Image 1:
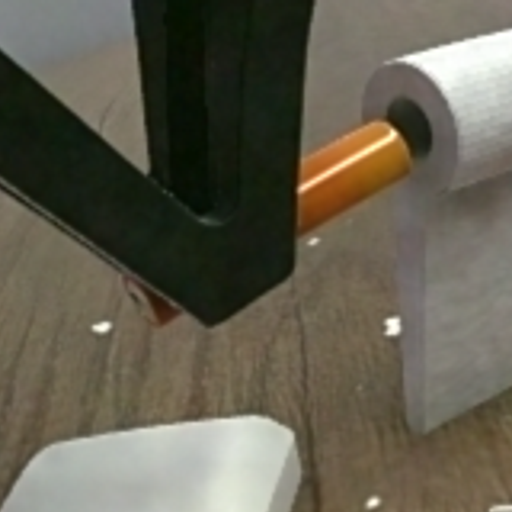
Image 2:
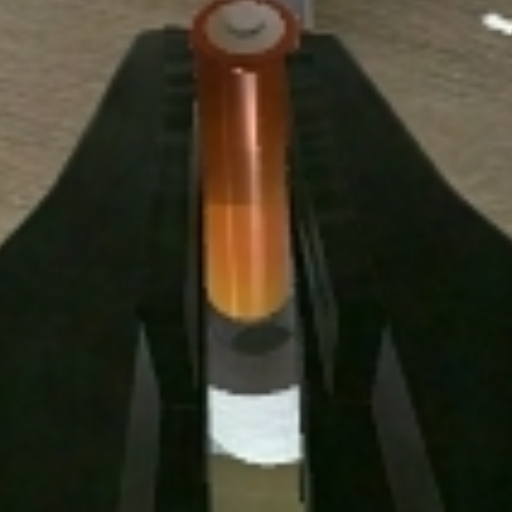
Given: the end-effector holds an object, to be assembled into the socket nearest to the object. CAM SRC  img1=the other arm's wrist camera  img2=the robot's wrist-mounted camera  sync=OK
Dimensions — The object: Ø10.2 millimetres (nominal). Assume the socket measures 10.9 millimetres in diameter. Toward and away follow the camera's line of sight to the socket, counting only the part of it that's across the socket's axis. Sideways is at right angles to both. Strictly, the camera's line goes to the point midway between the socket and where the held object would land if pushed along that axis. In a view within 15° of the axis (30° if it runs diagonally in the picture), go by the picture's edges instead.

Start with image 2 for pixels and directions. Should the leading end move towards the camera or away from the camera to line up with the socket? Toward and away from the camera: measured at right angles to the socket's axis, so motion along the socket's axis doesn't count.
Towards
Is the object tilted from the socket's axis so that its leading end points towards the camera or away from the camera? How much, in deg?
Towards, 10°
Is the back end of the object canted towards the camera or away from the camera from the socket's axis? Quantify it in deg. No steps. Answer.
Away, 10°
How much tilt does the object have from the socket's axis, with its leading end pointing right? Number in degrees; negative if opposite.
-6
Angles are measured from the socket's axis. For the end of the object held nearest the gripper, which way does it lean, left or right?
right
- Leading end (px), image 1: (392, 148)
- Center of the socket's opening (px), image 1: (408, 130)
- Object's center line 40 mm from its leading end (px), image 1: (161, 287)
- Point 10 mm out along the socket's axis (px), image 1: (353, 149)
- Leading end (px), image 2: (248, 287)
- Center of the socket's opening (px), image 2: (254, 311)
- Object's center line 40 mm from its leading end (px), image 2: (245, 53)
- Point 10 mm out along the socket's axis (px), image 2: (248, 281)
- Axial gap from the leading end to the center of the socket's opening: 3 mm
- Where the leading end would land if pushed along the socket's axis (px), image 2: (250, 298)
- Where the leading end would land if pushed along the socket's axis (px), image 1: (411, 142)
